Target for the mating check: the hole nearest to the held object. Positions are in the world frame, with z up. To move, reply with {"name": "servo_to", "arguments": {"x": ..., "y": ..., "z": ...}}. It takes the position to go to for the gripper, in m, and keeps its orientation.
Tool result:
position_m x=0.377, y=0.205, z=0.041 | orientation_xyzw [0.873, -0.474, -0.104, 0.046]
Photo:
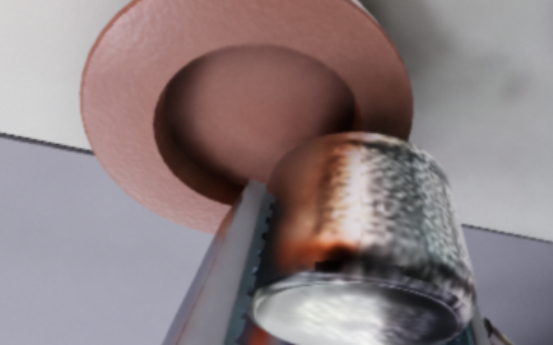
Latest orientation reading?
[0.873, -0.474, -0.104, 0.046]

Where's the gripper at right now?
x=0.377, y=0.205, z=0.041
